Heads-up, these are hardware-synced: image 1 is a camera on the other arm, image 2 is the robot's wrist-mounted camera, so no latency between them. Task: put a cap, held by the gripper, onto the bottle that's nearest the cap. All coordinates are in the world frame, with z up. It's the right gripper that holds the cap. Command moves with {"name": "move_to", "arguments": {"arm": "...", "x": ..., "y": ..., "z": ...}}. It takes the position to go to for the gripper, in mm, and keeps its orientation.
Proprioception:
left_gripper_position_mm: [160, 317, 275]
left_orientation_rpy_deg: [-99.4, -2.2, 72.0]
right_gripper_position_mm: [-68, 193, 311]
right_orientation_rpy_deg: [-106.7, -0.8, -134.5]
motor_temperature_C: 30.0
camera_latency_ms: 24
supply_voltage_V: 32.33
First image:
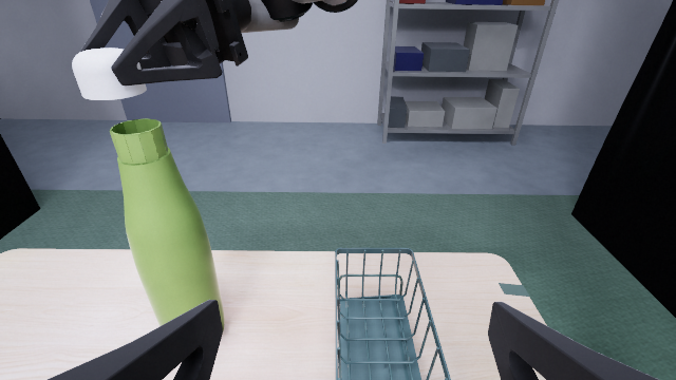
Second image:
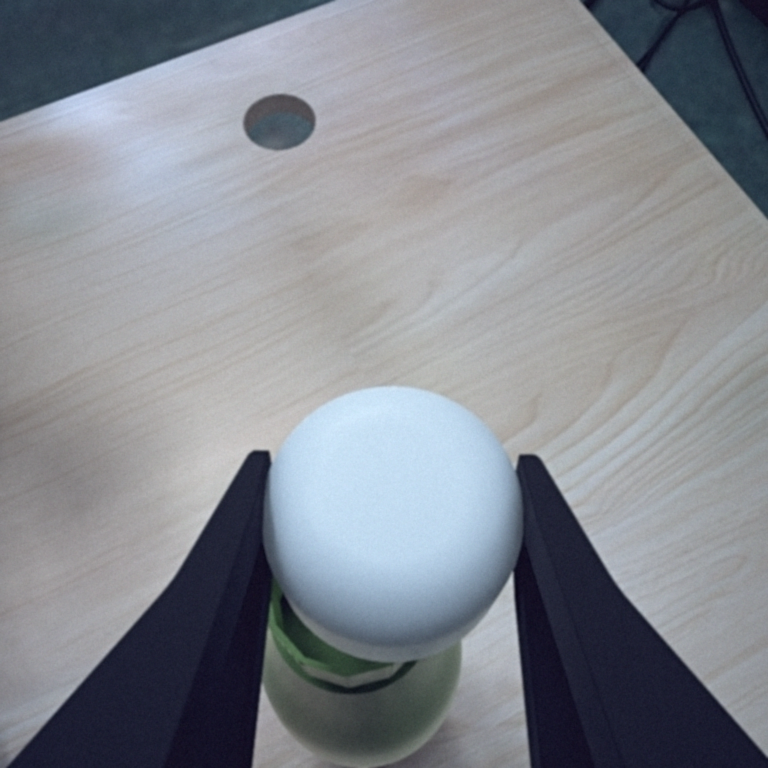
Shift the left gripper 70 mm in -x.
{"name": "move_to", "arguments": {"arm": "left", "x": 90, "y": 317, "z": 275}}
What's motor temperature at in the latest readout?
30.0 C
